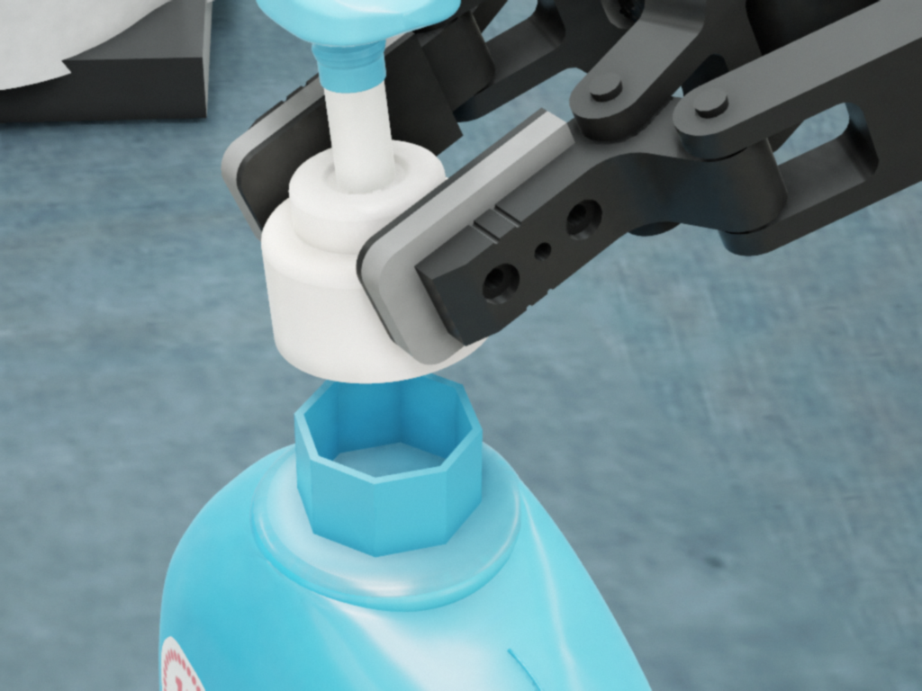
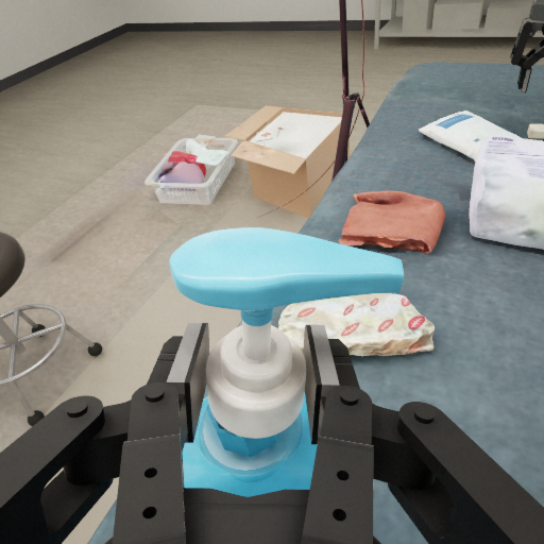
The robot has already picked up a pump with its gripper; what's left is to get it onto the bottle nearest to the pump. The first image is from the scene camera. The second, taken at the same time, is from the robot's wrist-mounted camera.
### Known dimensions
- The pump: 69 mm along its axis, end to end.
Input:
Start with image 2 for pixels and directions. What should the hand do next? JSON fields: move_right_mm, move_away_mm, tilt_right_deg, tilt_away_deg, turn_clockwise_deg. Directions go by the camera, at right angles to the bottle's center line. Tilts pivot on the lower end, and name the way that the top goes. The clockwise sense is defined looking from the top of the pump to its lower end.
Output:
{"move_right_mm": -5.9, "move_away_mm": 6.5, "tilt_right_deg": -9, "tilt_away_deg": 2, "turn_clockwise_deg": 0}
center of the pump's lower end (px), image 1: (385, 322)
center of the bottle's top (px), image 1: (388, 421)
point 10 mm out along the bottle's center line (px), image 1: (387, 372)
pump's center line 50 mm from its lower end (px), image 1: (347, 36)
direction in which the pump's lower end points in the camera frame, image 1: [0.10, 0.84, 0.53]
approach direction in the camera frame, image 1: [0.00, 0.78, 0.63]
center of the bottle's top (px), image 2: (242, 402)
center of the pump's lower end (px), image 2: (256, 393)
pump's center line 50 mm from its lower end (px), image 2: (256, 298)
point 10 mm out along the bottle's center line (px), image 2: (238, 389)
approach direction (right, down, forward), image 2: [0.13, 0.73, 0.67]
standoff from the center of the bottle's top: 13.1 mm
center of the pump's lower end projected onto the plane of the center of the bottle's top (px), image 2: (261, 411)
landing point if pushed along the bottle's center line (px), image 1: (386, 386)
